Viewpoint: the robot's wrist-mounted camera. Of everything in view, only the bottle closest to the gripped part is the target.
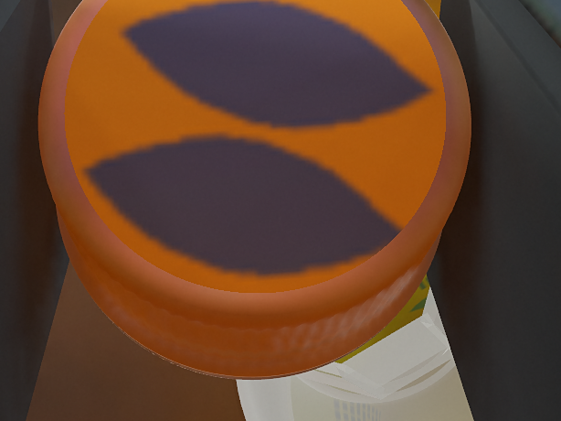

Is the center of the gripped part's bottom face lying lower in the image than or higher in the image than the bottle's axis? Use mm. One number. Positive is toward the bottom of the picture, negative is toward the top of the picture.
0.4
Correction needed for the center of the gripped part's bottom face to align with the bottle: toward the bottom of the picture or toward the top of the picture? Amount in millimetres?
Up, 0.4 mm
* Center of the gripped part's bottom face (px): x=250, y=190
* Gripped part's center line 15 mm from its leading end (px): x=254, y=130
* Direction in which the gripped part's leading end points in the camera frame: [-0.02, 0.26, 0.96]
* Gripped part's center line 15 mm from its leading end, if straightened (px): x=181, y=129
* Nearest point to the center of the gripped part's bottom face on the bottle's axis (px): x=261, y=185
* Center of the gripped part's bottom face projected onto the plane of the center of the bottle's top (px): x=320, y=251
